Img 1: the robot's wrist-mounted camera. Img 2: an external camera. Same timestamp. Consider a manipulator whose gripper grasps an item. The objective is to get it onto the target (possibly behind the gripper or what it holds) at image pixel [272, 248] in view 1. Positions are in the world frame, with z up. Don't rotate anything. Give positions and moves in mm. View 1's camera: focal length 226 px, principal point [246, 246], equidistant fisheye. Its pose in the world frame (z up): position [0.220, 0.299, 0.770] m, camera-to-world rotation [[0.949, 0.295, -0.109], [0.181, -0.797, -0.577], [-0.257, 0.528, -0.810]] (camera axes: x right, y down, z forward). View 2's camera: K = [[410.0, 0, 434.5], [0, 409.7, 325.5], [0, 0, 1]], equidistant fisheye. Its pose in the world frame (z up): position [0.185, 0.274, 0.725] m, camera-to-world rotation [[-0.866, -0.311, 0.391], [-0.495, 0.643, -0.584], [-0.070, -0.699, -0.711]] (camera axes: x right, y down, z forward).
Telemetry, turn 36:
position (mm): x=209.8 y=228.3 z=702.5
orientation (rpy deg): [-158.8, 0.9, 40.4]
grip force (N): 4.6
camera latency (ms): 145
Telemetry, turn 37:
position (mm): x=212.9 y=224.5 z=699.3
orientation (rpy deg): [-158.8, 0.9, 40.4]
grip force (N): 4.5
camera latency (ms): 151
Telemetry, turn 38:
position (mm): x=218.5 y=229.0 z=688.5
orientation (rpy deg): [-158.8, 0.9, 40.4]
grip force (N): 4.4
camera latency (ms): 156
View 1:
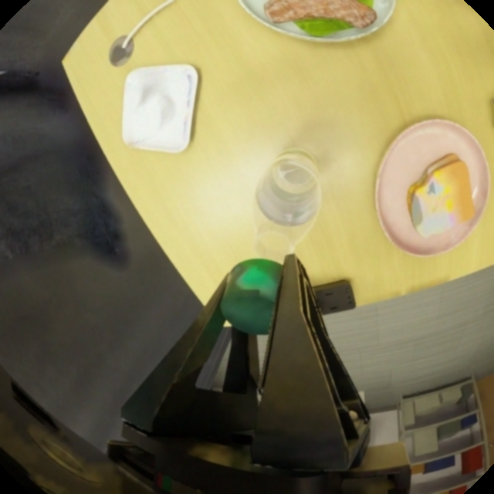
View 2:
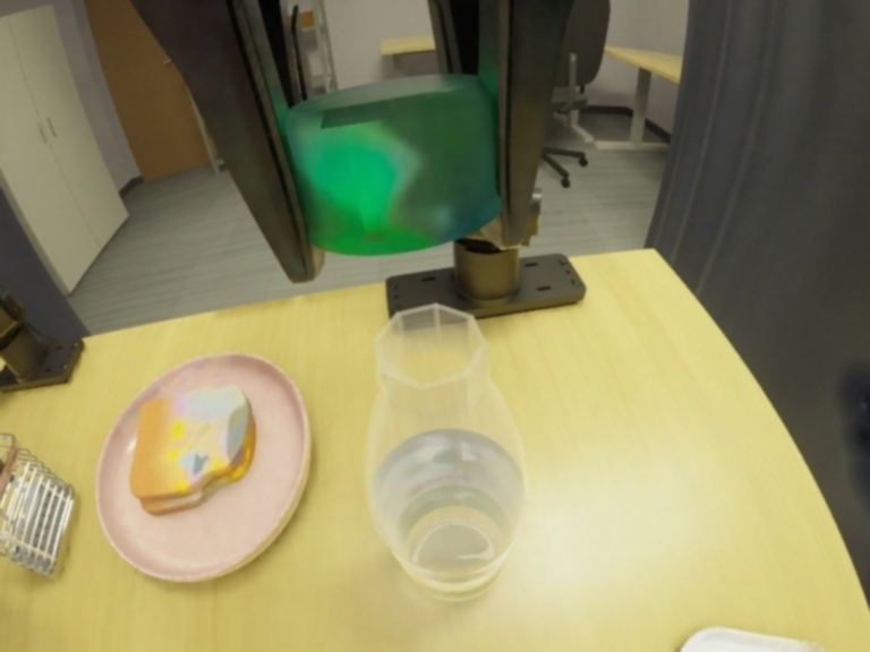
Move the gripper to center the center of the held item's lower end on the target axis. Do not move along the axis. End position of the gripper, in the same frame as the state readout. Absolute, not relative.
x=218.1 y=226.6 z=688.5

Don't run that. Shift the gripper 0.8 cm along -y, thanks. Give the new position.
x=218.5 y=221.0 z=688.5

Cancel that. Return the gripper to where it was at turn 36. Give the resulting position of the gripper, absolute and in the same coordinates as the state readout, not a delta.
x=209.8 y=228.3 z=702.5
